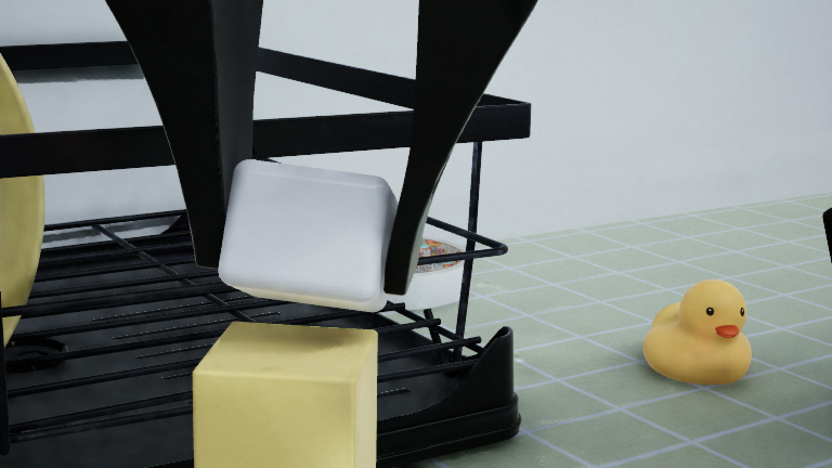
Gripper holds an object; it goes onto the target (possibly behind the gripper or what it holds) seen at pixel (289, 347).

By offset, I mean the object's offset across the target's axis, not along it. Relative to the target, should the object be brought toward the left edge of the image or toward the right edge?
It should be brought toward the left edge.

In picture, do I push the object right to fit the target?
No

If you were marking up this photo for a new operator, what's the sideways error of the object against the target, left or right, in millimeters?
Right, 3 mm

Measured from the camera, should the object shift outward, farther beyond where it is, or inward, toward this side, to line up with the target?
Inward

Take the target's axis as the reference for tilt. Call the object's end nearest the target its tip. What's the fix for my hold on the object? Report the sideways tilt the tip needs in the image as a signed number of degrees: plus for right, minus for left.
8°

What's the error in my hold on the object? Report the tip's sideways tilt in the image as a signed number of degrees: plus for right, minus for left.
-8°

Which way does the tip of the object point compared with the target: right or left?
Left

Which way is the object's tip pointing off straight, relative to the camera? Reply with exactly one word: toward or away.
toward

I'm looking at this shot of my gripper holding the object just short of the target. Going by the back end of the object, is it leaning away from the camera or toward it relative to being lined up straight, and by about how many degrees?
Away from the camera, 20°

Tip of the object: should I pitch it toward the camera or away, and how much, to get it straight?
Away, 20°
